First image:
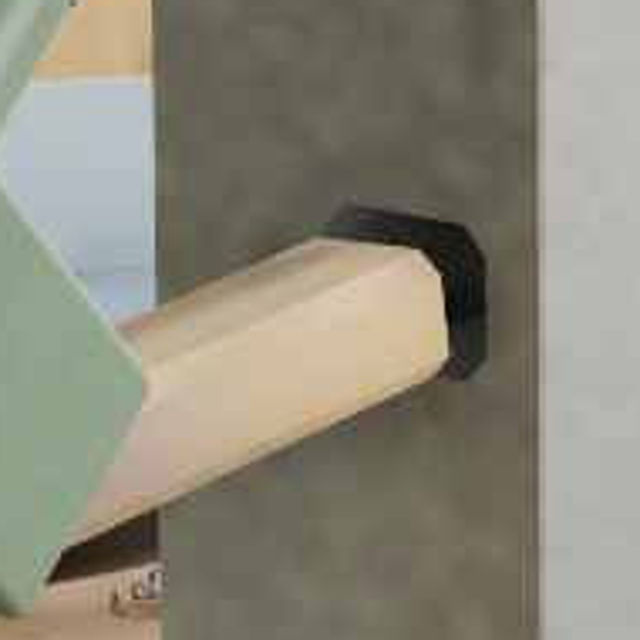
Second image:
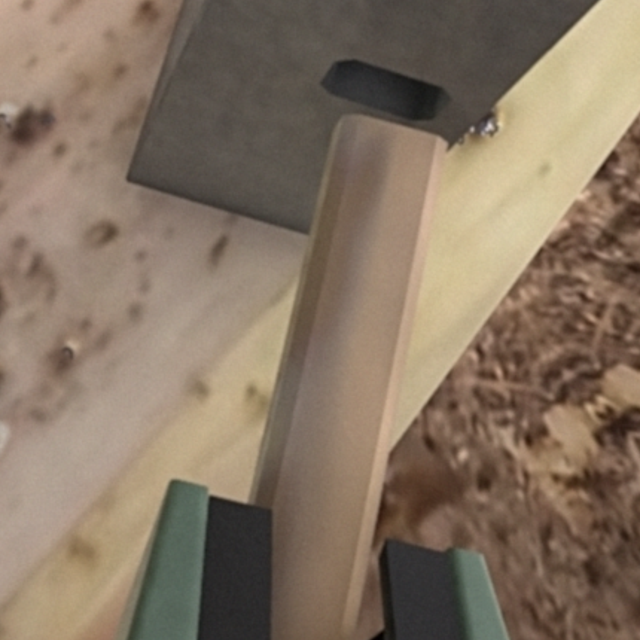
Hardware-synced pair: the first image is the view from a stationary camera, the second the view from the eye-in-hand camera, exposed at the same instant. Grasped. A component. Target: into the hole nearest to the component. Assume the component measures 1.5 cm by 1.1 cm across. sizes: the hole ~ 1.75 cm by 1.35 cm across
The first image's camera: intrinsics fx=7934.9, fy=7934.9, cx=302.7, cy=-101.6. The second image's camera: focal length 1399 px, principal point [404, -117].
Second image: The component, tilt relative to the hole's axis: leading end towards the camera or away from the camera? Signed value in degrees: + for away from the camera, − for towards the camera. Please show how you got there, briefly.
If it were straight, the component would be seen about 67° from end-on
It's seen about 72° from end-on
Its tail end leans 72 - 67 = 5° away from the camera, so its leading end points towards the camera
Final answer: -5
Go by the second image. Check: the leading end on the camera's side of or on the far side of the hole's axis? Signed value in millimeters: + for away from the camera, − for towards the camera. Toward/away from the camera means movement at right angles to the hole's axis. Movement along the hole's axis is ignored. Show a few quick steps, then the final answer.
The second image: leading end at [390, 135], hole at [385, 91]
The first image: leading end at [374, 306], hole at [405, 292]
Let g be the gap along the axis, d the offset away from the second image's camera, and s the offset to the right in the second image
s ≈ 2.1 mm
In the second image it looks 5.9 mm out along the axis: 0.91 g + 0.42 d = 5.9
In the first image it looks 0.4 mm across the axis (down is positive): 0.99 d + 0.17 s = 0.4
Solving: g = 6.5 mm, d = 0.0 mm
Final answer: 0.0
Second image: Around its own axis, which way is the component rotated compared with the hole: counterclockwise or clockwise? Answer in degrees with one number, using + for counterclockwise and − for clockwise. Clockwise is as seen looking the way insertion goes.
3
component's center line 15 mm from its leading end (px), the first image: [260, 358]
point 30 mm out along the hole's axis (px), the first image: [168, 364]
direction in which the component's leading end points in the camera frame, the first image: [0.63, -0.25, 0.74]
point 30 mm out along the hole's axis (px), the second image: [339, 297]
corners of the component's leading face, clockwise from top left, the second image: [346, 110], [451, 139], [431, 159], [331, 132]
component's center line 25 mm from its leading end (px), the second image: [352, 316]
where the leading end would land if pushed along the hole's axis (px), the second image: [399, 94]
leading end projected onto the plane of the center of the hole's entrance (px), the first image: [423, 291]
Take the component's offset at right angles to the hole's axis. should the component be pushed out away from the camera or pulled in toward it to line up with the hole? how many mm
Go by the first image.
pushed out away from the camera, 2.0 mm
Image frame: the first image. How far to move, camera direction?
2.0 mm away from the camera.
